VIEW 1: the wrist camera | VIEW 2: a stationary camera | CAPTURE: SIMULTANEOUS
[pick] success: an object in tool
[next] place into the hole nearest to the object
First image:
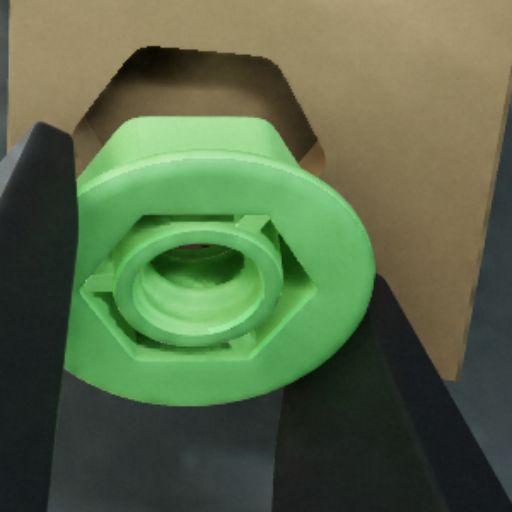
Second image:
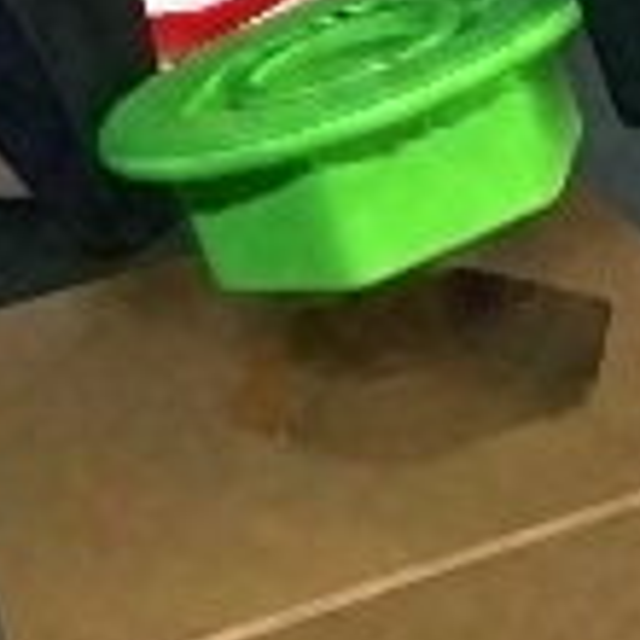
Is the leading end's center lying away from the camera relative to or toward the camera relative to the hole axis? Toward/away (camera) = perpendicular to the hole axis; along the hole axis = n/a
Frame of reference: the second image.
toward
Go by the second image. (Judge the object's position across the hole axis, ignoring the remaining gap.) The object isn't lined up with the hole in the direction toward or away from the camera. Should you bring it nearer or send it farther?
Farther
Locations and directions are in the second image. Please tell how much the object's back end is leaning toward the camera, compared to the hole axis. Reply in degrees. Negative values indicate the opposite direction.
-6
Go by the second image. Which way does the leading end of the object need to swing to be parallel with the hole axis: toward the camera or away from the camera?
away
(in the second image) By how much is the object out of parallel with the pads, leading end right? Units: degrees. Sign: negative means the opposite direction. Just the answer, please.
0
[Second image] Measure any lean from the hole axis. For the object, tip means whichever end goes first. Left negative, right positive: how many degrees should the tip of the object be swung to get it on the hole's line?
-10°
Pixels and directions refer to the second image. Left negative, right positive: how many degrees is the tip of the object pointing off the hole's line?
10°
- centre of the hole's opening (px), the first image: (198, 150)
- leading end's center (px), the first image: (190, 203)
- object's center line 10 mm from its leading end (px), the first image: (197, 275)
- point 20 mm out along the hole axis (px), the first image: (184, 263)
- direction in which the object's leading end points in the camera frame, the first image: [-0.05, -0.55, 0.83]
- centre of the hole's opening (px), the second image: (423, 359)
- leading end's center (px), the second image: (404, 209)
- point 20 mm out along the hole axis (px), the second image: (377, 94)
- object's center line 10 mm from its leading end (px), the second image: (353, 72)
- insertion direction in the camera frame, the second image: [0.14, 0.92, 0.37]
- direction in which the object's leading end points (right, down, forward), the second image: [0.32, 0.91, 0.28]
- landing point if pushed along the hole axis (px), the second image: (432, 369)
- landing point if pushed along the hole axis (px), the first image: (198, 137)
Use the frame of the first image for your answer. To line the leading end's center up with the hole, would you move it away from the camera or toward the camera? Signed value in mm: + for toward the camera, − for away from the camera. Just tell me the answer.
-1.7
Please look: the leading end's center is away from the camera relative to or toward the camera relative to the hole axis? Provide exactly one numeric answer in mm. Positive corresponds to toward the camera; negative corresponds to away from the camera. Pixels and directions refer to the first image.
1.7
